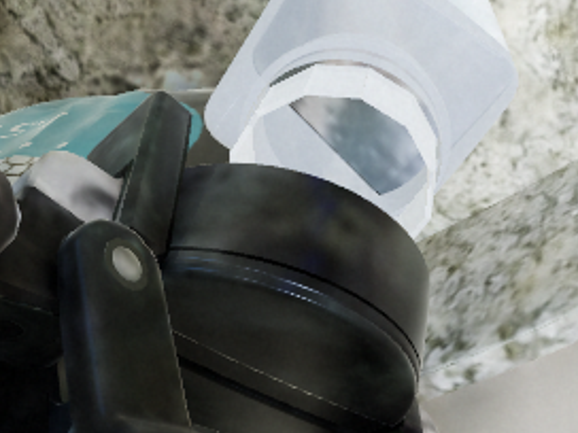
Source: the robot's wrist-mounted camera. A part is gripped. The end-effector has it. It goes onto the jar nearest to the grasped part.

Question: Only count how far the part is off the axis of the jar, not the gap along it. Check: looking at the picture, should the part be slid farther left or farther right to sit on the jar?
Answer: Farther right
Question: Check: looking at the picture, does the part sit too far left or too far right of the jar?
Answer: Too far left
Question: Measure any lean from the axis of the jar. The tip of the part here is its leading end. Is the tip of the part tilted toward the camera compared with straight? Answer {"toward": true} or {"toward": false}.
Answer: {"toward": true}
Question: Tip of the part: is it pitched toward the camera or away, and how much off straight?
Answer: Toward, 15.7°
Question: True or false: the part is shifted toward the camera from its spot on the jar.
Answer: True
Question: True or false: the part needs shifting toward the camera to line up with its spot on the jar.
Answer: False
